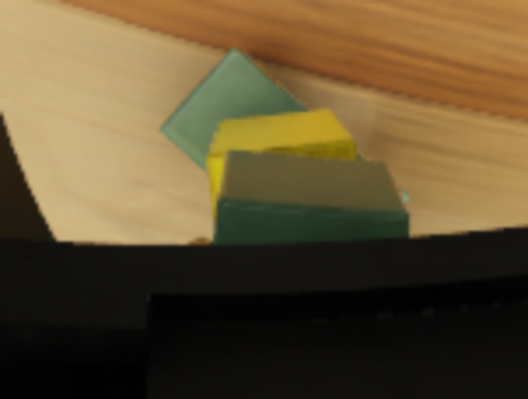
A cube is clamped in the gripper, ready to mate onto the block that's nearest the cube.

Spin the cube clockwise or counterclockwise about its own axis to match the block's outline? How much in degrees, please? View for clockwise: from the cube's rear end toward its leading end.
counterclockwise, 12 deg
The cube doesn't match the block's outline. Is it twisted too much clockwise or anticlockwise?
clockwise
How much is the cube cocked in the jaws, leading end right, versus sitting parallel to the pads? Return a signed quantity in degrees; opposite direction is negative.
0
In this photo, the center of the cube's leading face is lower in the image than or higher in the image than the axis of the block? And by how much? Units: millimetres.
higher, 0.1 mm
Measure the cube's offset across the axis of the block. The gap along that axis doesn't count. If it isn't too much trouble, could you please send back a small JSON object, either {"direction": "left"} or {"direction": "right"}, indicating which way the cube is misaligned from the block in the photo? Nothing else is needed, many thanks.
{"direction": "right"}
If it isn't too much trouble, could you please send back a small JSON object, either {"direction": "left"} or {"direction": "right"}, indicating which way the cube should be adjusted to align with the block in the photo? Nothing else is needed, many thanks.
{"direction": "left"}
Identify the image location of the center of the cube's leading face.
(299, 228)
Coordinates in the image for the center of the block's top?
(289, 219)
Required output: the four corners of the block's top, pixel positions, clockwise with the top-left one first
(205, 154), (355, 138), (371, 278), (222, 295)
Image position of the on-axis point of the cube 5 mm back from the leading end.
(300, 238)
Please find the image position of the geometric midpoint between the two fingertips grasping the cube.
(289, 255)
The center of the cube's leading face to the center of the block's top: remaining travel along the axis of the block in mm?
Unclear when looking along the axis: roughly 0 to 12 mm. A look from the side would help.
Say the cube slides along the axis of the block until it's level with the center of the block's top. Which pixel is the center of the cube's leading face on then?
(297, 218)
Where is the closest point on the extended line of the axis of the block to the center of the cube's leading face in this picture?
(290, 229)
